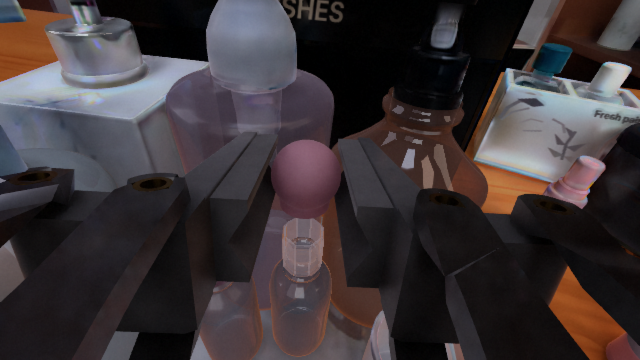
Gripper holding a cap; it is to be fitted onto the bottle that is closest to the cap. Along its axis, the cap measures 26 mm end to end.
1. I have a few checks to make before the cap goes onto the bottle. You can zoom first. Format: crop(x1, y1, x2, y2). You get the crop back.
crop(240, 120, 390, 270)
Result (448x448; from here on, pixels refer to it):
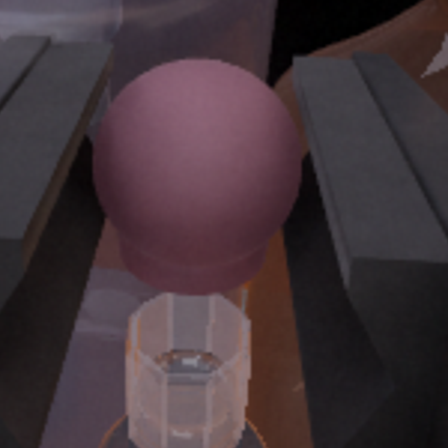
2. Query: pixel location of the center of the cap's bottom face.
(192, 247)
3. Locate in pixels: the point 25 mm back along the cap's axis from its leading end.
(203, 76)
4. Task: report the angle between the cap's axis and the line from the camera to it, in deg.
51 degrees
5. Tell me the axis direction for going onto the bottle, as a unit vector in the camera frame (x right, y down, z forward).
[-0.07, 0.78, 0.63]
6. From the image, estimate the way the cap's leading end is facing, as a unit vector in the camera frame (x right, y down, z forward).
[-0.08, 0.82, 0.56]
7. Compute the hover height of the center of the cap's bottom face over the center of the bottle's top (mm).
16.5 mm
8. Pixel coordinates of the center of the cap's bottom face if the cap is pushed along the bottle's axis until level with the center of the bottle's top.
(189, 331)
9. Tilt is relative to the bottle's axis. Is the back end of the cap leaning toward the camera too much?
No
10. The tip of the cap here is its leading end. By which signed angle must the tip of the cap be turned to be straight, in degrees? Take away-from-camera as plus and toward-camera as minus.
+4°
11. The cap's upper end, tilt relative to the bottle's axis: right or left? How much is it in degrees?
right, 1 degree
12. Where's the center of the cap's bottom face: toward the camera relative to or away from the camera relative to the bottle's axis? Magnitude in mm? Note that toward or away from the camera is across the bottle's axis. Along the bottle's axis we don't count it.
toward, 0.1 mm
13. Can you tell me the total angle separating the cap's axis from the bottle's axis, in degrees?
5 degrees
